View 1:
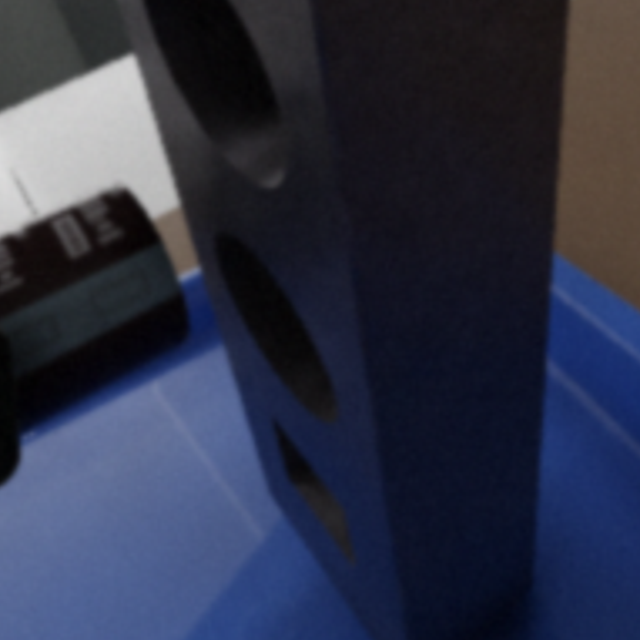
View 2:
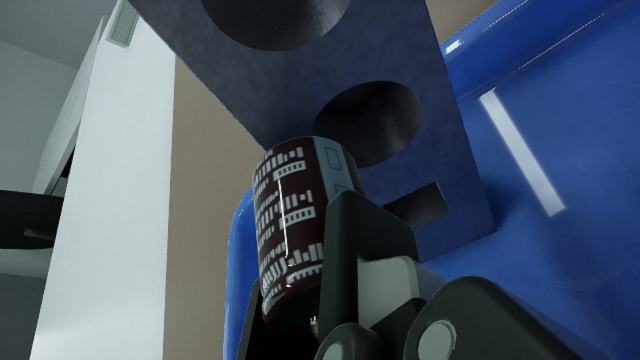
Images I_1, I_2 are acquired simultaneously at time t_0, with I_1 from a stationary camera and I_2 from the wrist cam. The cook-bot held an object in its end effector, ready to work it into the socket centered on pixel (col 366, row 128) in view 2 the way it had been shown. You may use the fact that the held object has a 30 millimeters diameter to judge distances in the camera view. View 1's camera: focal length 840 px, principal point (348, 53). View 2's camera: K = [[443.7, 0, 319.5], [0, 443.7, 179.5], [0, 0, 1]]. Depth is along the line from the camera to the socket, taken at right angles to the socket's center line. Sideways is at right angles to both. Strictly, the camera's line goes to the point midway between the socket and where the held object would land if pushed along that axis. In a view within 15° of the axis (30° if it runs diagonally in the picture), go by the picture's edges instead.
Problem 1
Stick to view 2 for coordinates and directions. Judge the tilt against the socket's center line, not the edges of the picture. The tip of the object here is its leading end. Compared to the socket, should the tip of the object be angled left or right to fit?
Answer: Left.

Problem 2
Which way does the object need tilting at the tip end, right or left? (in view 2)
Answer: Left

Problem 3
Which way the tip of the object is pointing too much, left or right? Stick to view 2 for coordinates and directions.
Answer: It points too much to the right.

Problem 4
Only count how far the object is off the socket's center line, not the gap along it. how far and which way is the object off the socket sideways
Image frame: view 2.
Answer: 21.9 mm left

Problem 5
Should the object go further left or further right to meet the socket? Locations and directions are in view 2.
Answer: right

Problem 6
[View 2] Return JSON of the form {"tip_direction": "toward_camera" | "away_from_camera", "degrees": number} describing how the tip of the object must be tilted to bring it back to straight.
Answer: {"tip_direction": "toward_camera", "degrees": 5}

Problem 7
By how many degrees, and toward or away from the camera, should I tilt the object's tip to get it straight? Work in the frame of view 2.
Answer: 5 degrees, toward the camera.

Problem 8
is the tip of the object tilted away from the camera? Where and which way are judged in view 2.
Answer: yes
